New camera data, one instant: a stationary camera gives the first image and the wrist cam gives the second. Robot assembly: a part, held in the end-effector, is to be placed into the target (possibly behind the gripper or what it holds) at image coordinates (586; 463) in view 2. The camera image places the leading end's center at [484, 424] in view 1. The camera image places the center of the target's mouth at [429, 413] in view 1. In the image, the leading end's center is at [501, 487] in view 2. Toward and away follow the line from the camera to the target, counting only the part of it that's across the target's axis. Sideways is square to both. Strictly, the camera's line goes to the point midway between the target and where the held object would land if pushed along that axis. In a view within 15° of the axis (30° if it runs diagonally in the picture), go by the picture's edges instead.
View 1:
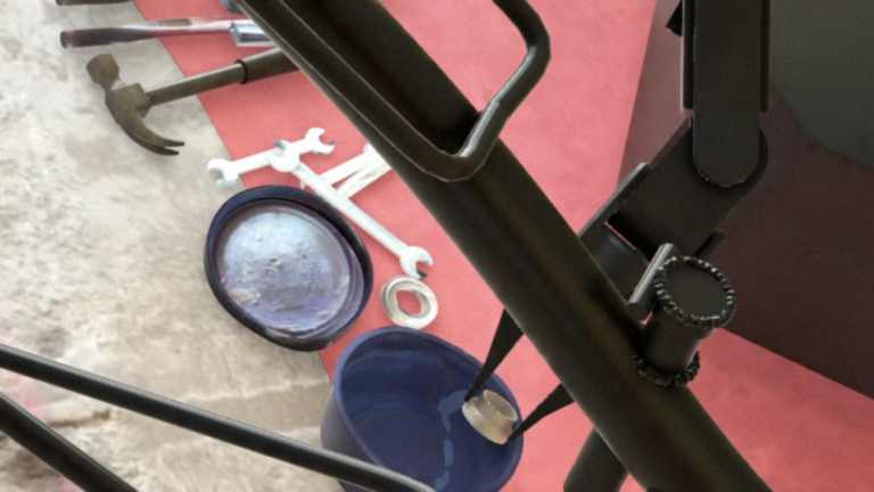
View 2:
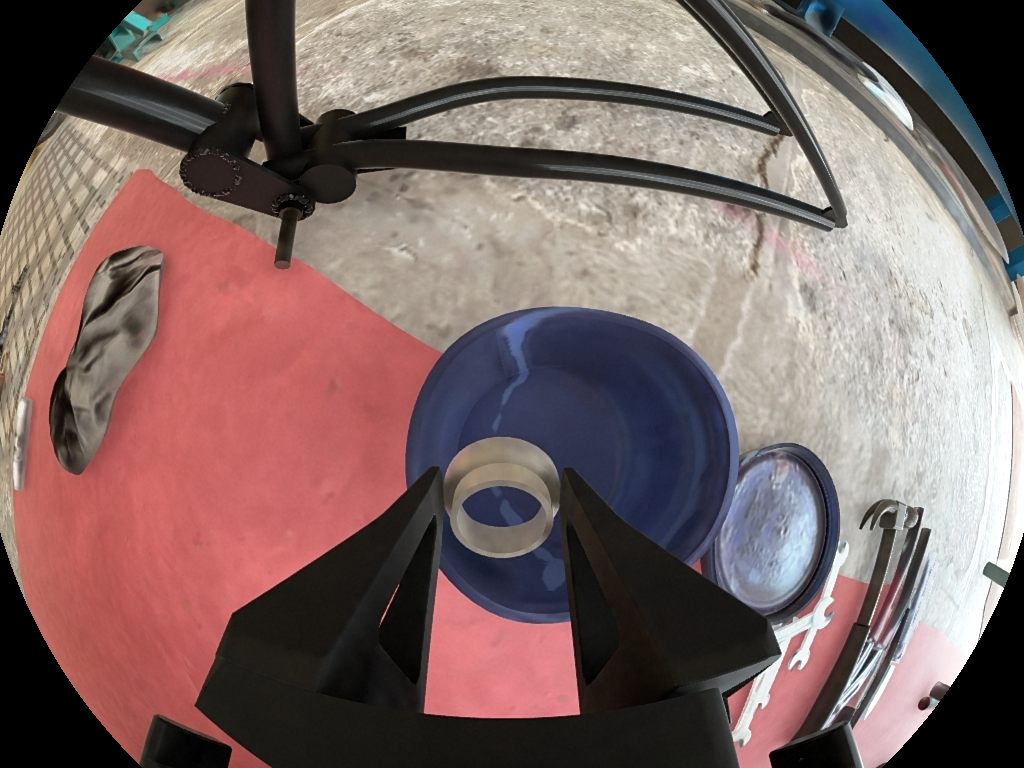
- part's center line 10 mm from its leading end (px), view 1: [493, 413]
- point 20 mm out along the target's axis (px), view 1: [441, 398]
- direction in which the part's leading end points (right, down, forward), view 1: [-0.62, 0.73, 0.29]
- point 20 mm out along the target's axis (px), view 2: [600, 464]
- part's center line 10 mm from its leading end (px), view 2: [501, 505]
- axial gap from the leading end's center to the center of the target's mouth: 20.5 mm
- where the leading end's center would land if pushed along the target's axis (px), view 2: [501, 483]
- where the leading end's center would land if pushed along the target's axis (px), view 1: [471, 439]

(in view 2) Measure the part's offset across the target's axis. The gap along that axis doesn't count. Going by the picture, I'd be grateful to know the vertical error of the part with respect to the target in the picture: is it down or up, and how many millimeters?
Down, 7.2 mm

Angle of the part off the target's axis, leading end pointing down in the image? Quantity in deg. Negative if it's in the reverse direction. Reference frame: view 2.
-30

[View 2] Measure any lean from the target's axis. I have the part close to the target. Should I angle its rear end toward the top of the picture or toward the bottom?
Top

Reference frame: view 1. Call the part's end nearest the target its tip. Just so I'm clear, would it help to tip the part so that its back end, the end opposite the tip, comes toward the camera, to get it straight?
Yes

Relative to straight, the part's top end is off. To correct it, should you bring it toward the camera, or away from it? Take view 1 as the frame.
toward
